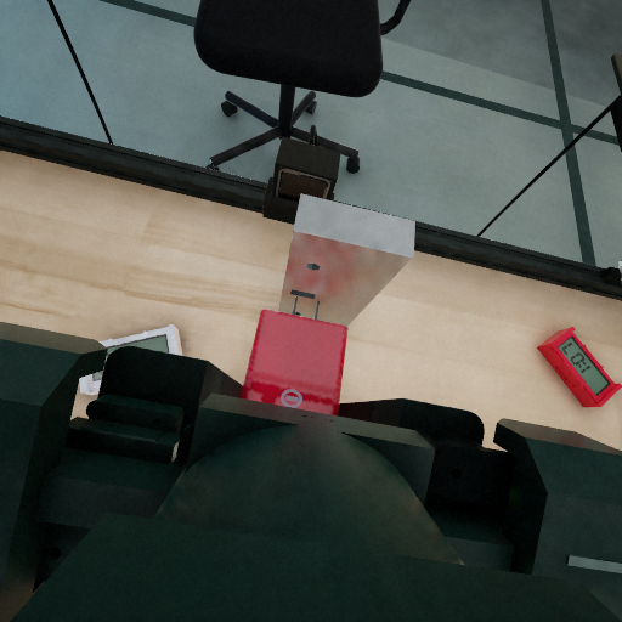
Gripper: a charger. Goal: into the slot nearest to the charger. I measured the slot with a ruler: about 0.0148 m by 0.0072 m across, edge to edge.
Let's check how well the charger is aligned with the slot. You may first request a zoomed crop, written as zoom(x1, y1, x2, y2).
zoom(250, 270, 380, 400)
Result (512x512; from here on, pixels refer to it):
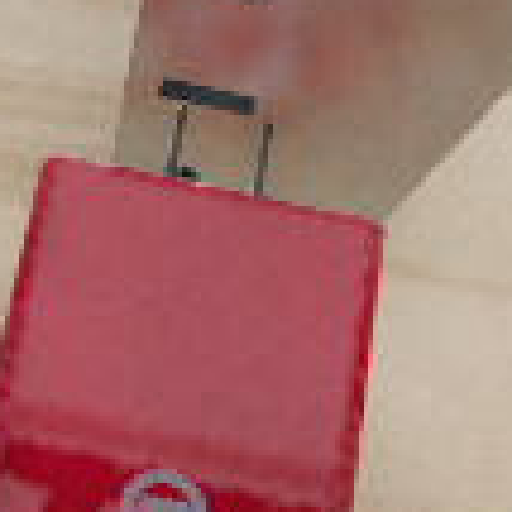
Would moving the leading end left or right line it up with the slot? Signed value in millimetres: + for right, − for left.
-3
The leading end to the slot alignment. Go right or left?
left
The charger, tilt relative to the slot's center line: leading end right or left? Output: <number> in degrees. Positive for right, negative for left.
0
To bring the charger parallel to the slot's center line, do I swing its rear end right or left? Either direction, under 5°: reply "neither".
neither
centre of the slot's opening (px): [208, 97]
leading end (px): [224, 119]
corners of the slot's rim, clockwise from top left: [162, 77], [260, 98], [252, 116], [157, 96]
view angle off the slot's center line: 66°
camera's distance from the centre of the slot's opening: 18.3 cm
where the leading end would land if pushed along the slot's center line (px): [227, 100]
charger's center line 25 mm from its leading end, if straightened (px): [196, 279]
